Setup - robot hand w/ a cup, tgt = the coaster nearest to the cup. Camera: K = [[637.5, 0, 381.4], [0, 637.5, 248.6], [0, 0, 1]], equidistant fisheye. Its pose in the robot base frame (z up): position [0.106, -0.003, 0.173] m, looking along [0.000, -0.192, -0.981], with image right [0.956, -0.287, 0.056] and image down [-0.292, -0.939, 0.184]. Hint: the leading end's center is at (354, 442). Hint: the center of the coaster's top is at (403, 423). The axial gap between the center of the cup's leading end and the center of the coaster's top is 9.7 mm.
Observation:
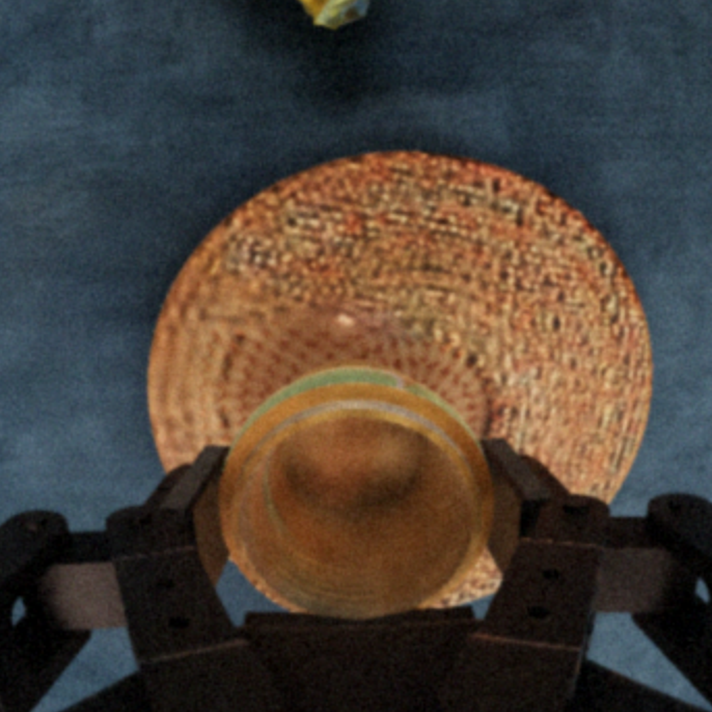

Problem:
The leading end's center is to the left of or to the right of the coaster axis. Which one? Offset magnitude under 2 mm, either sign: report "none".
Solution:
left
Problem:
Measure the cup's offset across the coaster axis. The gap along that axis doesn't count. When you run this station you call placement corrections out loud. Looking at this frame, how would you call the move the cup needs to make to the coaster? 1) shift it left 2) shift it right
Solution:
2
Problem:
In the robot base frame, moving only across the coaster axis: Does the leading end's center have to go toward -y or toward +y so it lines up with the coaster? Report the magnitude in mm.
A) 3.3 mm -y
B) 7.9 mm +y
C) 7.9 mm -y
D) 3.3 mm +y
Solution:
A
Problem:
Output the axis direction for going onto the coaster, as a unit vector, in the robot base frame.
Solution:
[0.00, 0.00, -1.00]
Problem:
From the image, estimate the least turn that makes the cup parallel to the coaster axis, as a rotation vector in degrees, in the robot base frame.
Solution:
[8, -2, 0]
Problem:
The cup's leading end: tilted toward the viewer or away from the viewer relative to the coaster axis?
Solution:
away
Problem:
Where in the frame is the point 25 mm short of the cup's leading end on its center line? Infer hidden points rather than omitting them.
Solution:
(355, 476)
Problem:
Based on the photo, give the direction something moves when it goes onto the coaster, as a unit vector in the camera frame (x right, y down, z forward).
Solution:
[-0.06, -0.18, 0.98]
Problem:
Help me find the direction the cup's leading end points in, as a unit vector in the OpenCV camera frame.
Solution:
[-0.05, -0.04, 1.00]
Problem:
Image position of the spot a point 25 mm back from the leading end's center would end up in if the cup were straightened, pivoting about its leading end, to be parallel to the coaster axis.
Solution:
(356, 489)
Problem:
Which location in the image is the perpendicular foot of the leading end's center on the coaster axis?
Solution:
(406, 438)
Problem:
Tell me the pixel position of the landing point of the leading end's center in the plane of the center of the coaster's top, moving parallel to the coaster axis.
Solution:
(353, 426)
